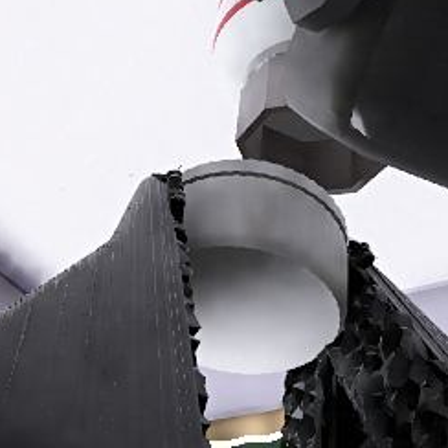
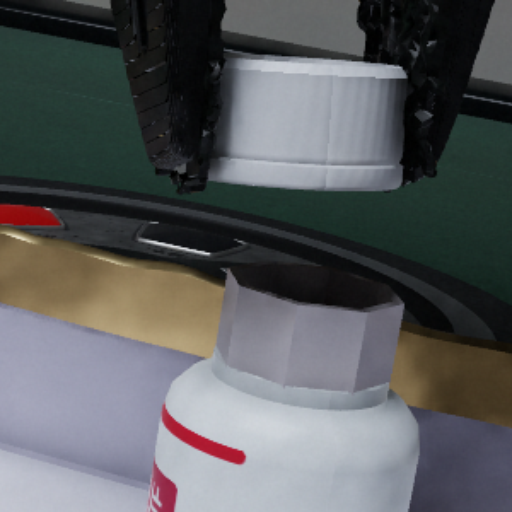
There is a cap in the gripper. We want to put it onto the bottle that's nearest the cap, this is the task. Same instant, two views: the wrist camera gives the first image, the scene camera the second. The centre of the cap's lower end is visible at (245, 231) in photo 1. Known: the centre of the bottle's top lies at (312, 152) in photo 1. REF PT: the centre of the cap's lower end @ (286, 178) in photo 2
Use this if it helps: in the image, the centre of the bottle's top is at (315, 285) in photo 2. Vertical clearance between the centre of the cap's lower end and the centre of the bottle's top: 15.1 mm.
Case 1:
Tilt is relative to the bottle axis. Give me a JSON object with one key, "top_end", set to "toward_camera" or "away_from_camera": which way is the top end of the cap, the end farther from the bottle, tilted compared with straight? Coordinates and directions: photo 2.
{"top_end": "away_from_camera"}
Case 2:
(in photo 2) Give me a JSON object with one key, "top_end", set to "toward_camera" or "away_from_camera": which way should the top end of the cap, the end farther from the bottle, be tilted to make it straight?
{"top_end": "toward_camera"}
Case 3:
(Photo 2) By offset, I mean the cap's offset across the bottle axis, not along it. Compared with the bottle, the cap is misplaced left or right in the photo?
Left
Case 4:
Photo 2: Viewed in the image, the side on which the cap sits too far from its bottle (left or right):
Left
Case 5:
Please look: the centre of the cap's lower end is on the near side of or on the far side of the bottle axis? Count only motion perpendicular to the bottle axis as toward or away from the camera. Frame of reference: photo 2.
near side
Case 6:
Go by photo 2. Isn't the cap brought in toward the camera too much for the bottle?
Yes
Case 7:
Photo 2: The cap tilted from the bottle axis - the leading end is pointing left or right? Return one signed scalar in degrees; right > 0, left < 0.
5
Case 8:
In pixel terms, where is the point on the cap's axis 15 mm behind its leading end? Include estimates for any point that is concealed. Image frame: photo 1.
(237, 312)
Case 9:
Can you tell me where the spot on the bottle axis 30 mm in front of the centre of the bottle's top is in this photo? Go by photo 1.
(306, 322)
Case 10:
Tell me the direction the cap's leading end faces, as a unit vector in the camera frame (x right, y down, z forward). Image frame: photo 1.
[0.15, -0.62, 0.77]
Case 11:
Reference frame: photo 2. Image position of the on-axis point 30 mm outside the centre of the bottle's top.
(353, 65)
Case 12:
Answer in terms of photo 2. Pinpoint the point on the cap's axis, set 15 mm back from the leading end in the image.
(294, 62)
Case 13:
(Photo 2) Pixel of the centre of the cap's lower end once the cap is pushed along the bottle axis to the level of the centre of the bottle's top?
(267, 290)
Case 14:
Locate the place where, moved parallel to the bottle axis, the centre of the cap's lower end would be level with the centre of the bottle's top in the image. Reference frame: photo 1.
(252, 152)
